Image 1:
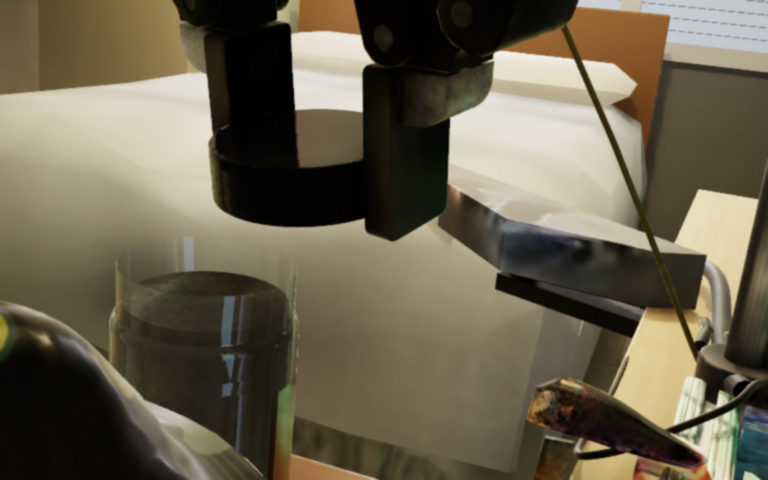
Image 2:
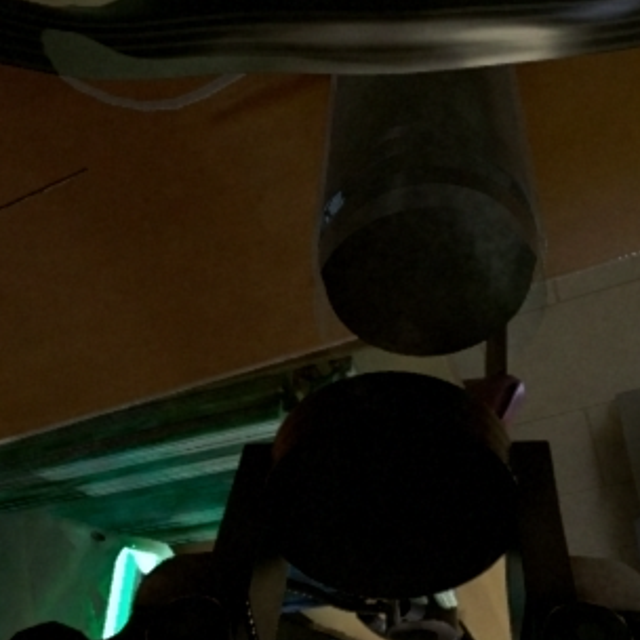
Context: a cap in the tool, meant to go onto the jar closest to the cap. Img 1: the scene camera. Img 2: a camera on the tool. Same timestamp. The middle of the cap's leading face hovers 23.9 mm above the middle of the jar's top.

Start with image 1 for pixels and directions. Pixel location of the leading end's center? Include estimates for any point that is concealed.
(310, 189)

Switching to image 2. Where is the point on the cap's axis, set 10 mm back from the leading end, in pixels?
(390, 509)

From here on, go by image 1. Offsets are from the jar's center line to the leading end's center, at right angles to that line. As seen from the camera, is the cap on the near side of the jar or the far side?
far

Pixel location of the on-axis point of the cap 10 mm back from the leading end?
(308, 148)

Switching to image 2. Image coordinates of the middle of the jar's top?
(427, 280)

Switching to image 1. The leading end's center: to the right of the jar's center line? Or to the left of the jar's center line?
right

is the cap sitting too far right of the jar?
yes

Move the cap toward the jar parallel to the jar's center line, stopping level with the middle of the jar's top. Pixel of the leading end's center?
(303, 285)

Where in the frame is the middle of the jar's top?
(207, 298)

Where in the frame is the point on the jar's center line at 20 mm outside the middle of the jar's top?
(210, 213)

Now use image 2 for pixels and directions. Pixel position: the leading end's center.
(391, 470)

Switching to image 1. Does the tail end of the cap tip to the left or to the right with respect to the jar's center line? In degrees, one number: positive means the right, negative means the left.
-7.3

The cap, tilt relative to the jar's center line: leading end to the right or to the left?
right

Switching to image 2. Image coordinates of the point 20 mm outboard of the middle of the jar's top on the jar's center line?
(429, 359)

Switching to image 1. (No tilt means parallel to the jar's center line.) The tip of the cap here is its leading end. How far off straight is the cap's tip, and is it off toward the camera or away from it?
6.7°, away from the camera

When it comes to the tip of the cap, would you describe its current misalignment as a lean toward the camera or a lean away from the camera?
Away

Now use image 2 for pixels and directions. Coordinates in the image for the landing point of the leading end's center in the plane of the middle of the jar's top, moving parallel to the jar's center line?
(392, 378)

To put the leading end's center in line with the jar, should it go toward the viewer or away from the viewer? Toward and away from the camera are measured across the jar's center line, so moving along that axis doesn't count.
toward

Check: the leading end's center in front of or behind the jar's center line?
behind
